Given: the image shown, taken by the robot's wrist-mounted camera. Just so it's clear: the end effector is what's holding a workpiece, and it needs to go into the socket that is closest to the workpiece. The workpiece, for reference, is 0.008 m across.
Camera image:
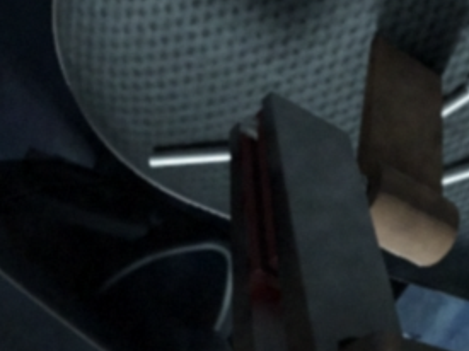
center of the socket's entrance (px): [357, 192]
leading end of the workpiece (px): [359, 191]
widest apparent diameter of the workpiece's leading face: 32 px
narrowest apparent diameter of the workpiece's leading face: 18 px
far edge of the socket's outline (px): [348, 188]
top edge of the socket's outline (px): [366, 174]
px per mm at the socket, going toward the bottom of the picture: 4.0
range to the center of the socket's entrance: 17.6 cm
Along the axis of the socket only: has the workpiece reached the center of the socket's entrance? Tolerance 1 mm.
yes
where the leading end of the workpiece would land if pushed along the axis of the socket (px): [361, 192]
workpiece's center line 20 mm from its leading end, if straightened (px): [293, 157]
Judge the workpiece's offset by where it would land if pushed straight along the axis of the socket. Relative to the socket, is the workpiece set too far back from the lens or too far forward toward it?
Too far forward toward the lens, 2 mm.
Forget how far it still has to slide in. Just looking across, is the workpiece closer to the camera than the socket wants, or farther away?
closer
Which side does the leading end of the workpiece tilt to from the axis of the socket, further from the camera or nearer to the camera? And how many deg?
4° further
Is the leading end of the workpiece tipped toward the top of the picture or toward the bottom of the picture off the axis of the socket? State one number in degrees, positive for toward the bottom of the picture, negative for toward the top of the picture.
3
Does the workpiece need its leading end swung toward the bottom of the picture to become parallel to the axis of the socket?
no
